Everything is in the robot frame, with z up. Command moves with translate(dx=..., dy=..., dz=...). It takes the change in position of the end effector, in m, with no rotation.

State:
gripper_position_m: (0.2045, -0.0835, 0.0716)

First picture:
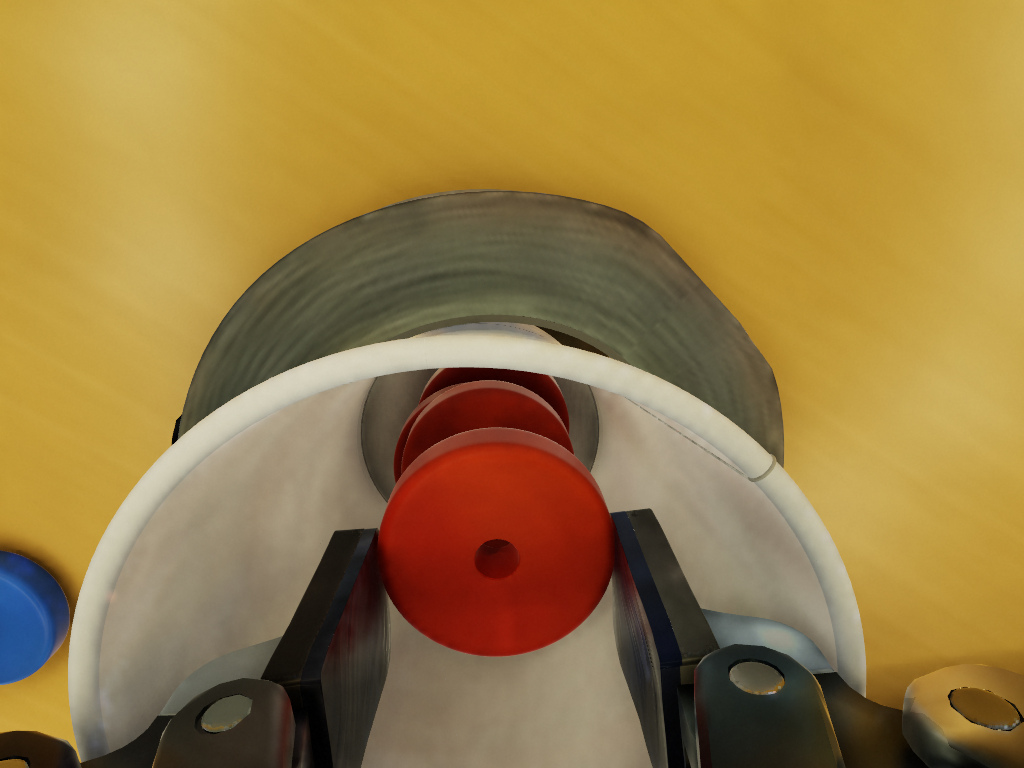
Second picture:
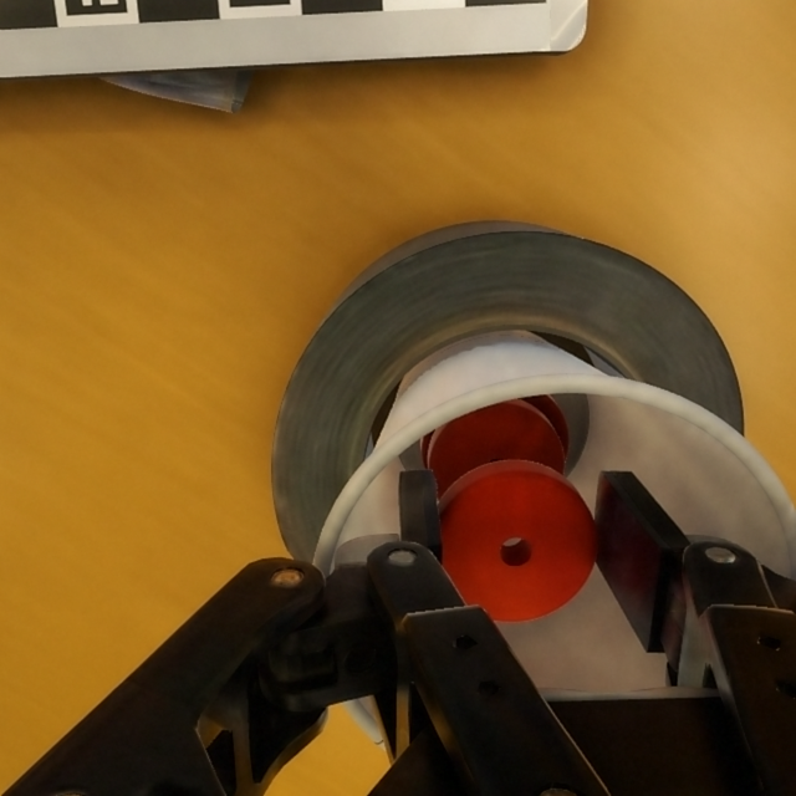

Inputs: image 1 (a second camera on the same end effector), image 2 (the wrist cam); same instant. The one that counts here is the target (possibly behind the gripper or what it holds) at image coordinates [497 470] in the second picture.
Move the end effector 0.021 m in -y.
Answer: translate(dx=0.0000, dy=-0.0210, dz=0.0000)
